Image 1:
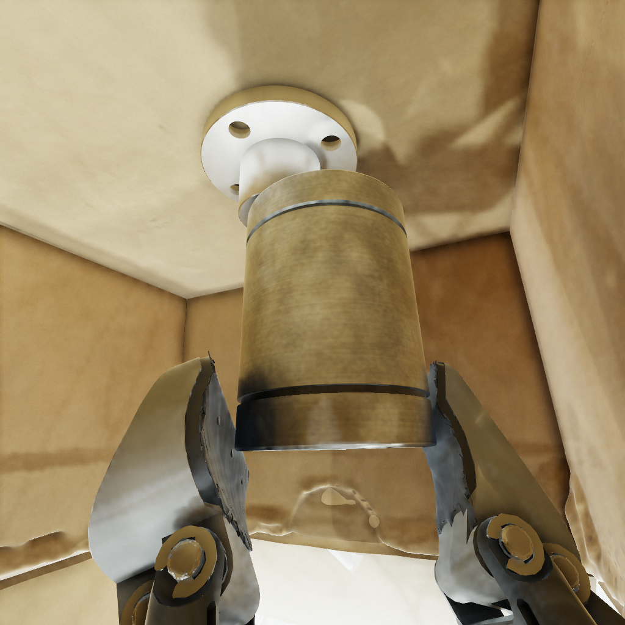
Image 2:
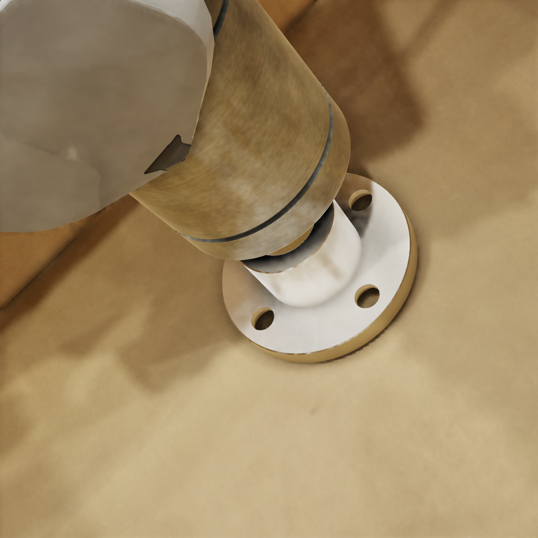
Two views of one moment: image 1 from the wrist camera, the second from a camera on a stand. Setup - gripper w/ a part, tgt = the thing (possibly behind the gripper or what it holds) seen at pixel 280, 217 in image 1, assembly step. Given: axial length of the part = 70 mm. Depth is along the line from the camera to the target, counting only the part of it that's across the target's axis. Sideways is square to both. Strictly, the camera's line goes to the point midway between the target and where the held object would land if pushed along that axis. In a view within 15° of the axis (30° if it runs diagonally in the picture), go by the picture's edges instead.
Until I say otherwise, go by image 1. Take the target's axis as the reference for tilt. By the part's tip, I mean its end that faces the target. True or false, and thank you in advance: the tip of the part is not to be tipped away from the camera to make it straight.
True
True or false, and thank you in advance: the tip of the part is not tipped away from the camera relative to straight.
False
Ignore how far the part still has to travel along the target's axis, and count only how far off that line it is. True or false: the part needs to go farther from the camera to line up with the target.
True
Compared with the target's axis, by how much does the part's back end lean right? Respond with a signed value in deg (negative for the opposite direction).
0
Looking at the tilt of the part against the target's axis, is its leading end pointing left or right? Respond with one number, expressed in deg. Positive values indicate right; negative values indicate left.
0
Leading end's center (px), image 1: [325, 225]
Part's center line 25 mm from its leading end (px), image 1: [327, 292]
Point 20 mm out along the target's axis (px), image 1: [280, 271]
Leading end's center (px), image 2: [260, 171]
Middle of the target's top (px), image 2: [281, 222]
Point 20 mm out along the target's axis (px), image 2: [245, 180]
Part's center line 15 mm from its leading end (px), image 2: [230, 140]
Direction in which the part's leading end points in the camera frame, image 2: [0.48, 0.41, 0.77]
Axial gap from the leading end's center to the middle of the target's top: 4 mm
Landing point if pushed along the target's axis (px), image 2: [266, 179]
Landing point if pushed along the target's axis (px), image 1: [324, 215]
